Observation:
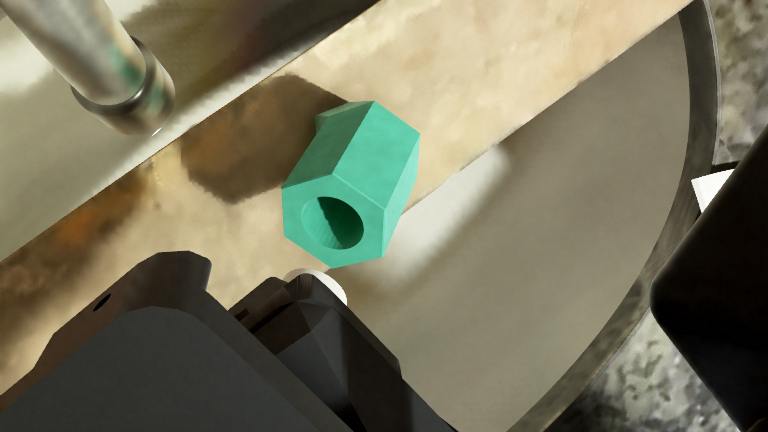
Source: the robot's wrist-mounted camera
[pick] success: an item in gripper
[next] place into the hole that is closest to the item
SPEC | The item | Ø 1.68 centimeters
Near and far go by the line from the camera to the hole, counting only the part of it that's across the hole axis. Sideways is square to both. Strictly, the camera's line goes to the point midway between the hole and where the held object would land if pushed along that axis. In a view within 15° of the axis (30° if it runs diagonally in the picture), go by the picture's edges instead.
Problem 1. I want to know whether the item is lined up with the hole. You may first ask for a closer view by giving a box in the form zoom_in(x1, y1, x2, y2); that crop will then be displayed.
zoom_in(190, 50, 460, 320)
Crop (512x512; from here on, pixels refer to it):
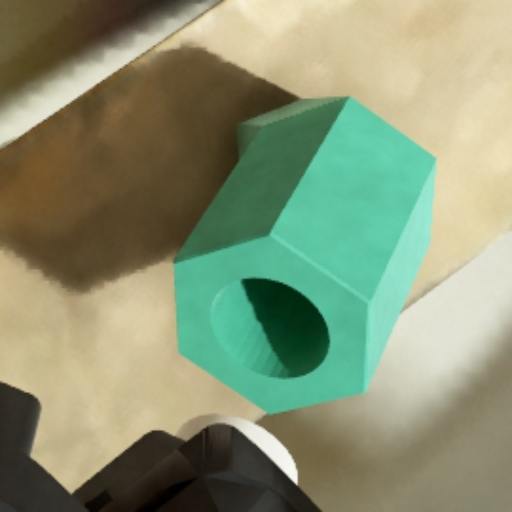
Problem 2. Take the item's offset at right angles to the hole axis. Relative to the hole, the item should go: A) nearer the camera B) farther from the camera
B
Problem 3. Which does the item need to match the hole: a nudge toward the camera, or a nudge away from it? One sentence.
It needs a nudge away from the camera.
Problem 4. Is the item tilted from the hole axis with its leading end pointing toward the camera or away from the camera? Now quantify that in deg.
Toward, 1°
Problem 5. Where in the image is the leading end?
(234, 464)
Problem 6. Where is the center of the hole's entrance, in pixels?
(269, 329)
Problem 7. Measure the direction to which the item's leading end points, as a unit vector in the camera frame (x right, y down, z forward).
[0.28, -0.60, 0.75]
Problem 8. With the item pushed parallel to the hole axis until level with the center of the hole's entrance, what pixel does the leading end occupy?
(316, 303)
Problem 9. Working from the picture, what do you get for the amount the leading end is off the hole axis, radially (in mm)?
10 mm
